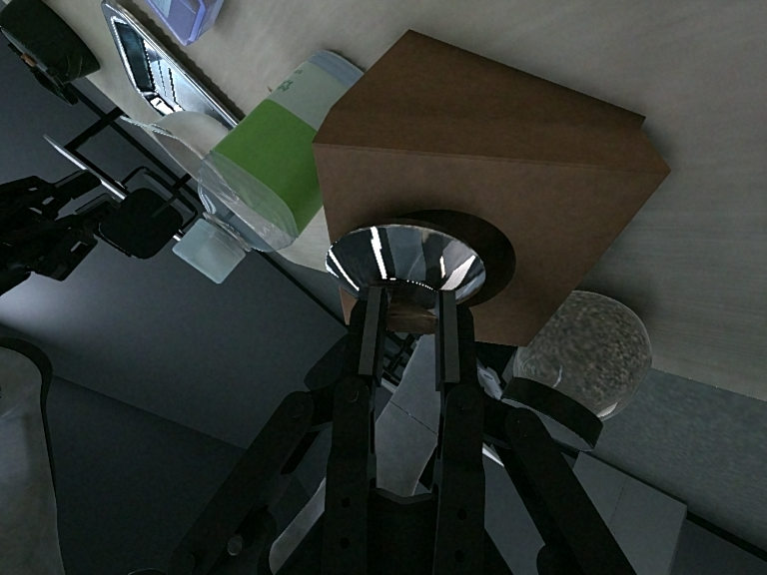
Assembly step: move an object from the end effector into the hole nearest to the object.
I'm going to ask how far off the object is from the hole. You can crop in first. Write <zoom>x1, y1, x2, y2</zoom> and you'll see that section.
<zoom>220, 50, 620, 450</zoom>
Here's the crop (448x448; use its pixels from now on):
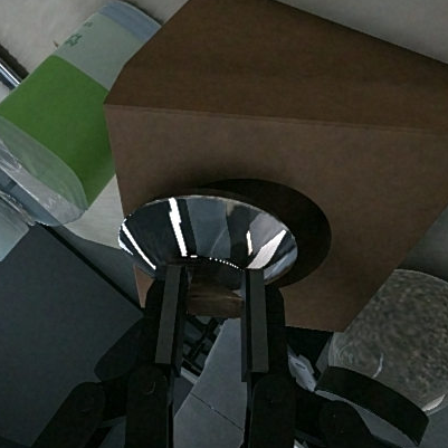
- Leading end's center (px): (207, 239)
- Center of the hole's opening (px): (241, 245)
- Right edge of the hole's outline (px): (327, 253)
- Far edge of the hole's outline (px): (234, 291)
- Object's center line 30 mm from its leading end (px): (200, 299)
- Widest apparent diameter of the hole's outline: 173 px
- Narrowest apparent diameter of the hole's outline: 114 px
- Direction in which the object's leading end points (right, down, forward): [0.13, -0.87, 0.47]
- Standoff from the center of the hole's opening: 6 mm
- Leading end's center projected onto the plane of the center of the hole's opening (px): (208, 230)
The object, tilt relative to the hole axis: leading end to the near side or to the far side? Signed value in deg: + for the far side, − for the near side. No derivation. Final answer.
-8.9
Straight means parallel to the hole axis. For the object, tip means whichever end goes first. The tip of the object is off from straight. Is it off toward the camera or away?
toward
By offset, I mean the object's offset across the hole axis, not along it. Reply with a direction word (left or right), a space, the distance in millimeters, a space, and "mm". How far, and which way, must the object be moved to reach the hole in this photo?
right 16 mm
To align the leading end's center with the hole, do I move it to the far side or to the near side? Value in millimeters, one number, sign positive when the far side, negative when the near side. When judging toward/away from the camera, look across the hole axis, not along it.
+9
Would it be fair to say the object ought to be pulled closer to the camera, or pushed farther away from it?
pushed
